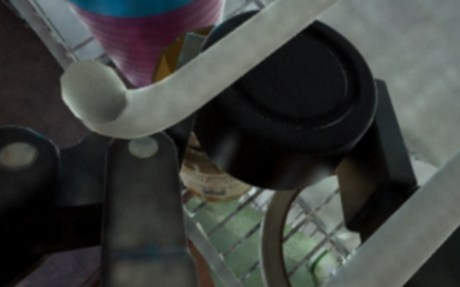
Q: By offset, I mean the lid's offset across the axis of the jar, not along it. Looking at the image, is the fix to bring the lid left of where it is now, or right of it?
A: The fix is to bring it left.

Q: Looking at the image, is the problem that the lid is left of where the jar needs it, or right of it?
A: It's right of it.

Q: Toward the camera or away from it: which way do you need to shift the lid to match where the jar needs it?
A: Away

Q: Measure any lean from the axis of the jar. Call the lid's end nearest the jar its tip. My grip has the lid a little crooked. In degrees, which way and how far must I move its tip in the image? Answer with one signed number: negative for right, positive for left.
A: -10°

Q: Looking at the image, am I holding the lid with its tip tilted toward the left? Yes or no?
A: Yes

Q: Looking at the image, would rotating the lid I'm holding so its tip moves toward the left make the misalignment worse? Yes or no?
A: Yes

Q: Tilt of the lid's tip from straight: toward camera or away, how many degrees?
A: Toward, 14°

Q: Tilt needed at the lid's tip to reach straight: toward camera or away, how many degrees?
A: Away, 14°
